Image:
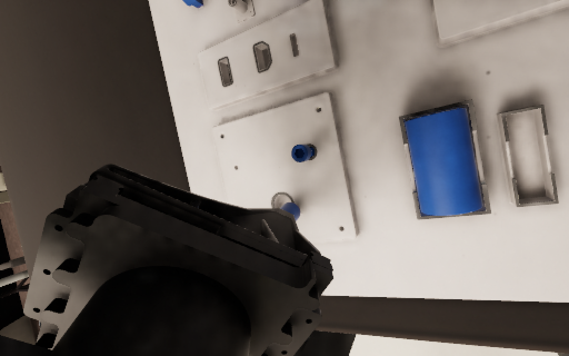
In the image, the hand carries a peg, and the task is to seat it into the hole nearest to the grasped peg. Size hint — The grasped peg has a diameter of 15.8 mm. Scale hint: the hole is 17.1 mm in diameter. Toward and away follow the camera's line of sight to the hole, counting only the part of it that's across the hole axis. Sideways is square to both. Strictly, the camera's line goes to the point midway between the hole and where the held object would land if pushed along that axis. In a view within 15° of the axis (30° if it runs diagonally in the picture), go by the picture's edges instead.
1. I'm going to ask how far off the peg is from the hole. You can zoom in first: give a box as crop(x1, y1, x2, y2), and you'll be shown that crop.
crop(210, 140, 330, 260)
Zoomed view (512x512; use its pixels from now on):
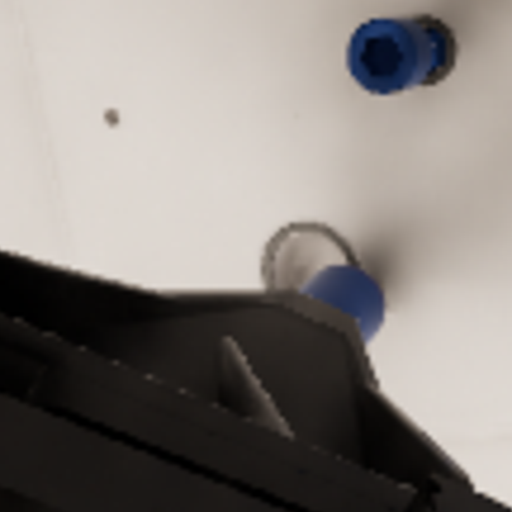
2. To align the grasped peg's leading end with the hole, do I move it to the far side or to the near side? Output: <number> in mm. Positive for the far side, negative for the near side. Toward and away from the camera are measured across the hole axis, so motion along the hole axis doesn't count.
7
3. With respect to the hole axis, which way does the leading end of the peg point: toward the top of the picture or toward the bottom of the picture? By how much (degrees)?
Unclear from this view: somewhere between 30° up and 2° up. I'd look again from closer, or from another side.
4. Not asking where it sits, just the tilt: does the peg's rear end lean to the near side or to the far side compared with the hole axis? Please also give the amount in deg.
Unclear from this view: probably between 28° to the near side and 0°. I'd look again from closer, or from another side.
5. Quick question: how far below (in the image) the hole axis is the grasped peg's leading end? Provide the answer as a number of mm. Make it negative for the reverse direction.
8
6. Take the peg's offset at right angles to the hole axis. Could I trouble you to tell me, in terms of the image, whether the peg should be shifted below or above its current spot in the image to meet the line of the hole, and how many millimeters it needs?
Above, 8 mm
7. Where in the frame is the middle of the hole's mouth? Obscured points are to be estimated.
(309, 275)
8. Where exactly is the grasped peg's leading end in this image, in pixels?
(345, 304)
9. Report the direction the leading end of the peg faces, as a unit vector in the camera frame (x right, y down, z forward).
[0.32, -0.21, 0.92]
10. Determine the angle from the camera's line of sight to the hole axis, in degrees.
29°
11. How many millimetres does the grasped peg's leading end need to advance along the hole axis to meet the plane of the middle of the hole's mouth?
6 mm
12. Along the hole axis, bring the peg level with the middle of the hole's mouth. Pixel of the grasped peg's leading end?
(358, 297)
